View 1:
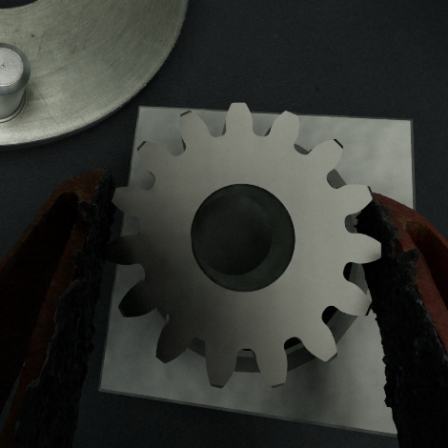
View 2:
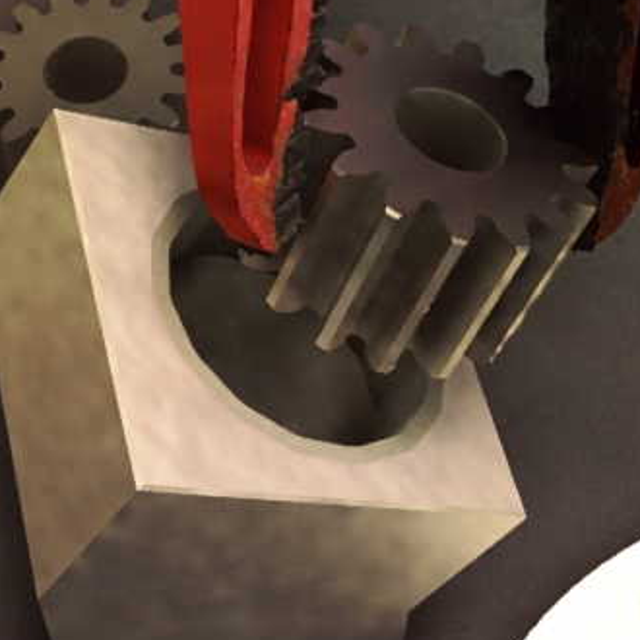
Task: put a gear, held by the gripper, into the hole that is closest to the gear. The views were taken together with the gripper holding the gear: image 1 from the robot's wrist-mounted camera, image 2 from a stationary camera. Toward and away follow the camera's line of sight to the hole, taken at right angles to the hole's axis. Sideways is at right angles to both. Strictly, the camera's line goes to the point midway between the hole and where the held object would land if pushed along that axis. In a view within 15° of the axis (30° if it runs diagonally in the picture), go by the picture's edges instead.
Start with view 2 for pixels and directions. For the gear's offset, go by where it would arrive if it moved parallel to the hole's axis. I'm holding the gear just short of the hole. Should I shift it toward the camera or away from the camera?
I should shift it toward the camera.
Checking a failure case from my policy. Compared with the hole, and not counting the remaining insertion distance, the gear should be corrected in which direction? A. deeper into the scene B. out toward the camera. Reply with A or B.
B
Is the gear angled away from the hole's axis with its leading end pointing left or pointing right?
Right
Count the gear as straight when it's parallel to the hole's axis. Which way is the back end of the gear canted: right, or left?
It's canted left.
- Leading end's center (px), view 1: (232, 234)
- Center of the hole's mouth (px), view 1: (253, 246)
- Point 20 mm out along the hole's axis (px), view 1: (246, 236)
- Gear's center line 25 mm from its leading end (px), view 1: (242, 236)
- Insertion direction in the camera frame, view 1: [0.17, 0.36, 0.92]
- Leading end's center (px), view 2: (377, 262)
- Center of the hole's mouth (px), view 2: (302, 315)
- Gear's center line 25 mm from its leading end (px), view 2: (450, 130)
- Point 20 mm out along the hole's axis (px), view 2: (378, 232)
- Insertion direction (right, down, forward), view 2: [-0.48, 0.54, 0.69]
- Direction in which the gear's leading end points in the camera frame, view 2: [-0.31, 0.63, 0.72]
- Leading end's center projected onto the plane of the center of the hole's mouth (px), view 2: (322, 322)
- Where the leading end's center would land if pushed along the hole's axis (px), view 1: (239, 241)
